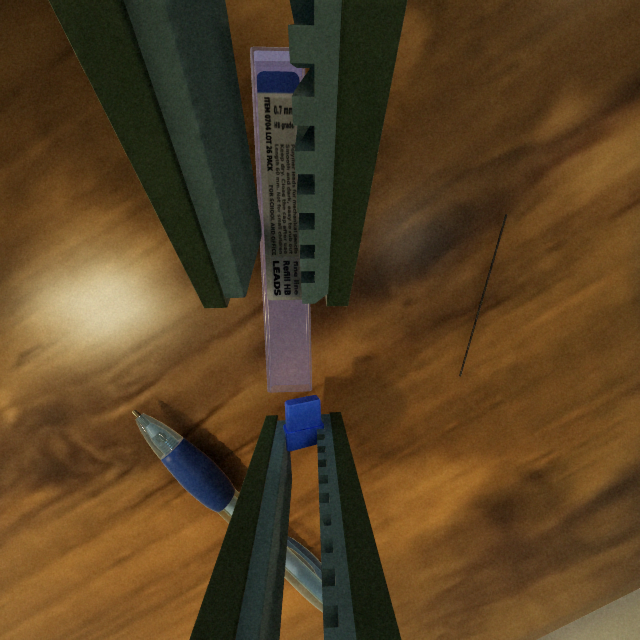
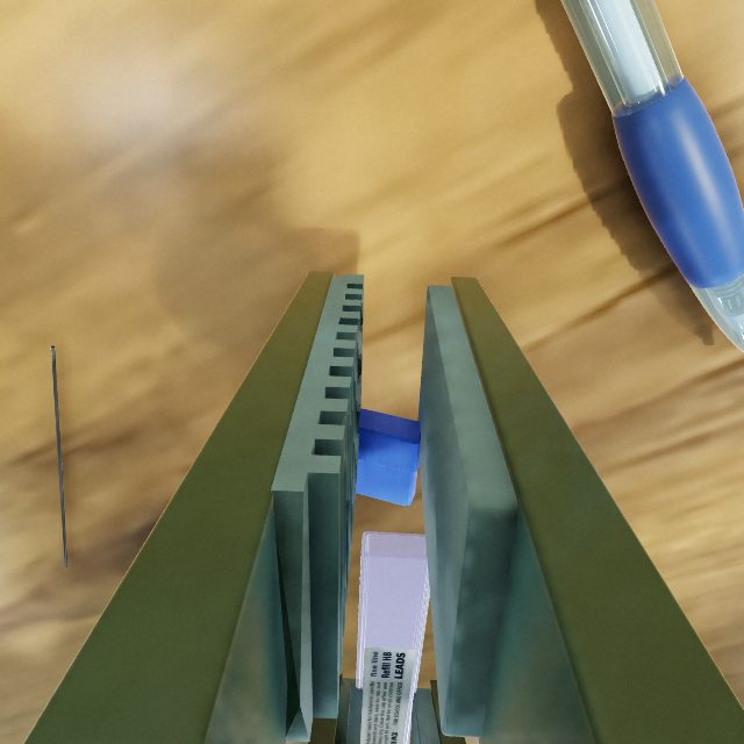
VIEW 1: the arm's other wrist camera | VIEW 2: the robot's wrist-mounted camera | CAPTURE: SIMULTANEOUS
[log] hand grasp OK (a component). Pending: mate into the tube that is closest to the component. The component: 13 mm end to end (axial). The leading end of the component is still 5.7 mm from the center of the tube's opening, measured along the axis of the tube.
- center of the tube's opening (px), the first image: (290, 387)
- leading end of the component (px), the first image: (302, 399)
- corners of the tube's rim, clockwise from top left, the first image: (272, 385), (309, 383), (309, 390), (269, 391)
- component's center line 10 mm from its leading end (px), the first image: (304, 433)
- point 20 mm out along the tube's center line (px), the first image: (293, 460)
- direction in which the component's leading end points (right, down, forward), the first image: [-0.03, -0.99, -0.17]
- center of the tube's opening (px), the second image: (398, 545)
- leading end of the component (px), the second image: (382, 492)
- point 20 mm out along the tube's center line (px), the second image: (407, 437)
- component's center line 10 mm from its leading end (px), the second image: (384, 438)
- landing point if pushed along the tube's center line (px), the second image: (380, 519)
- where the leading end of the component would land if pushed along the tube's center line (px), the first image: (301, 379)

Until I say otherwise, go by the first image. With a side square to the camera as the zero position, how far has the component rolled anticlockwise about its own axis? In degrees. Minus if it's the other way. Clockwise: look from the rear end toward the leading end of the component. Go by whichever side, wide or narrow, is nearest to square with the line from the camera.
-14.6

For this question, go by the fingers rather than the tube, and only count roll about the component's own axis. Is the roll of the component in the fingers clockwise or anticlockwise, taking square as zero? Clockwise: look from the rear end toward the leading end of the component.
clockwise

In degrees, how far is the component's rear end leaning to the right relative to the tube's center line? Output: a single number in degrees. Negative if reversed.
+0.6

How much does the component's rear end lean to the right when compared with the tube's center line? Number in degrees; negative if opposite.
+0.6

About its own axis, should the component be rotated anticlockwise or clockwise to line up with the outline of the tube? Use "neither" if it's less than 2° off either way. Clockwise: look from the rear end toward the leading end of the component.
anticlockwise

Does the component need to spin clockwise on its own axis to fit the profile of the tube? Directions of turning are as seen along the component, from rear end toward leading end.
no

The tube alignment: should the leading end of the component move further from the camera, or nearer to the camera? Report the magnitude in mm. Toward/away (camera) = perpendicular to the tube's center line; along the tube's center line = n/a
nearer, 5 mm

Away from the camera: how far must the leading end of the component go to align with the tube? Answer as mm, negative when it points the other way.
-5

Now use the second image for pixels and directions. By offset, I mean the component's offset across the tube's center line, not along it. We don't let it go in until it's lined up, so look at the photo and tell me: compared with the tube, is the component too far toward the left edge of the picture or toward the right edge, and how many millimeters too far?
Toward the left edge, 3 mm
